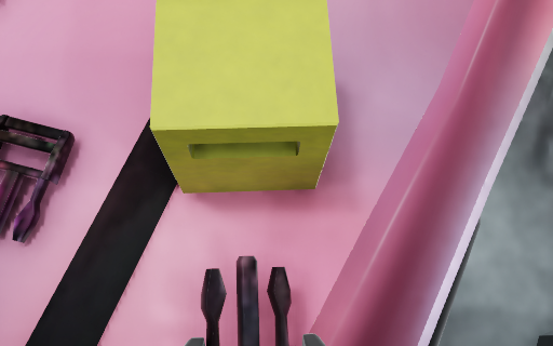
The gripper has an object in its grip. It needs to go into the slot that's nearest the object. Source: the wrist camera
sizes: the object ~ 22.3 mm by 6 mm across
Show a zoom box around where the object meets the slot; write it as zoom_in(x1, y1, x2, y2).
zoom_in(70, 26, 390, 346)
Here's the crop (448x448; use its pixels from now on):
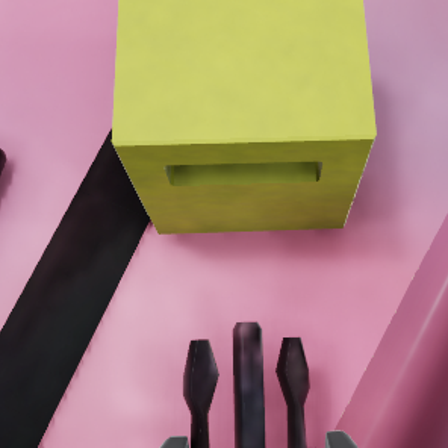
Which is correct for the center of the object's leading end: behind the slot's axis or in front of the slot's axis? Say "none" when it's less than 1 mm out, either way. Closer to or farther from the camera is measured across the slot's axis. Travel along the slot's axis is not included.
Behind
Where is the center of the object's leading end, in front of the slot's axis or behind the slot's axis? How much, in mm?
Behind, 7.7 mm
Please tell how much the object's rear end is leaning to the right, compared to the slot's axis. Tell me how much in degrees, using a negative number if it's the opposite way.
0.1
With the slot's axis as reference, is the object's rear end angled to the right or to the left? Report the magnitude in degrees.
Right, 0.1 deg
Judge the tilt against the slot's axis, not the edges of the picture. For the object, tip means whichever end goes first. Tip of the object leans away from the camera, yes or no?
No
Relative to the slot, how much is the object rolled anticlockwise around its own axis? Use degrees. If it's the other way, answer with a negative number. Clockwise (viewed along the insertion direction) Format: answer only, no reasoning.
-27.1
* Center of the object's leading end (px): (247, 322)
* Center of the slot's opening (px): (244, 174)
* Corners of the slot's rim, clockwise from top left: (163, 165), (323, 161), (319, 181), (170, 186)
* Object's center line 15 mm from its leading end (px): (249, 418)
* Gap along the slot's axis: 22.8 mm
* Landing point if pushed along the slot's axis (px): (244, 191)
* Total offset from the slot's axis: 7.7 mm
